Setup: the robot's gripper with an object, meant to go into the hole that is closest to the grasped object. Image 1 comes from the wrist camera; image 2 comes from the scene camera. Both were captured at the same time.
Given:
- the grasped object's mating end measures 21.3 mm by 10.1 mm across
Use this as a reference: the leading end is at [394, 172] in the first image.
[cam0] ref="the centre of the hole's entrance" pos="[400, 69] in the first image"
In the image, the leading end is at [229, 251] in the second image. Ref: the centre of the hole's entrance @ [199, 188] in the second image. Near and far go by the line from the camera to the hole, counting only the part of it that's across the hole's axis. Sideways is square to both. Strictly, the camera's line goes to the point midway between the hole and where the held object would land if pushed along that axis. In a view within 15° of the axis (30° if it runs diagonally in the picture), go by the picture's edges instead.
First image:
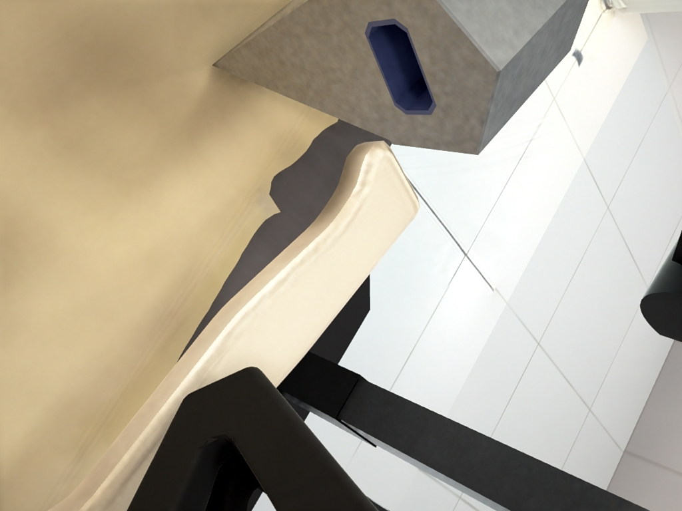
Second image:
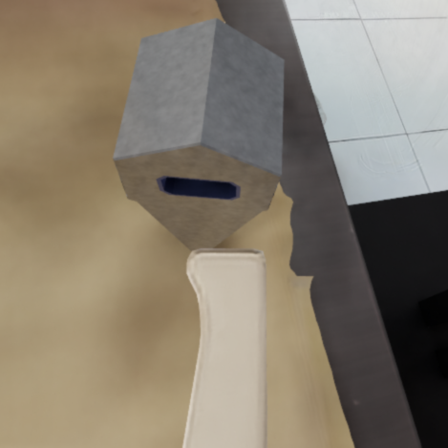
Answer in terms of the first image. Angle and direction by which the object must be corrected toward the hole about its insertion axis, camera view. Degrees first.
5° clockwise
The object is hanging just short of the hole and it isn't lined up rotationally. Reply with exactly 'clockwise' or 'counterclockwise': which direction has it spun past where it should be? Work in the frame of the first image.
counterclockwise
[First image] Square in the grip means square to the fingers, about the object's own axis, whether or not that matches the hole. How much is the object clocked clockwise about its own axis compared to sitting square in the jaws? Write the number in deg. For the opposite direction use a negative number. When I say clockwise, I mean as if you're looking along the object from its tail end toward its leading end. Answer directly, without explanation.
-7
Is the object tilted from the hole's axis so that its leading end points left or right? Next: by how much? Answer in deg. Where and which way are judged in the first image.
Left, 2 deg
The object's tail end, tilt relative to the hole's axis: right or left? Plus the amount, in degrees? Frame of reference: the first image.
Right, 2 deg
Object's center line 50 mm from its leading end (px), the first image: [247, 340]
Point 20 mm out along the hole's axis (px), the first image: [349, 119]
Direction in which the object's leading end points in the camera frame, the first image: [0.60, -0.70, 0.40]
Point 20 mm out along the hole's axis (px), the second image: [192, 248]
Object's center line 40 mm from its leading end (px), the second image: [220, 420]
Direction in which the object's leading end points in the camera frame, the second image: [-0.03, -0.88, 0.48]
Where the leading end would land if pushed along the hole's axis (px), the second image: [235, 174]
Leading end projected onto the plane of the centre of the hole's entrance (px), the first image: [455, 108]
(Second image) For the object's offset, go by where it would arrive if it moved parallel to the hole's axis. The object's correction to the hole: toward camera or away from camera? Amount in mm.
Away from camera, 12.5 mm.
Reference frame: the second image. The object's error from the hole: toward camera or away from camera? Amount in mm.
Toward camera, 12.5 mm.
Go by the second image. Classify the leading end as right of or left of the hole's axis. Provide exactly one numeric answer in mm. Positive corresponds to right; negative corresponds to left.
10.3
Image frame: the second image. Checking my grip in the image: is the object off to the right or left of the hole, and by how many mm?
Right, 10.3 mm
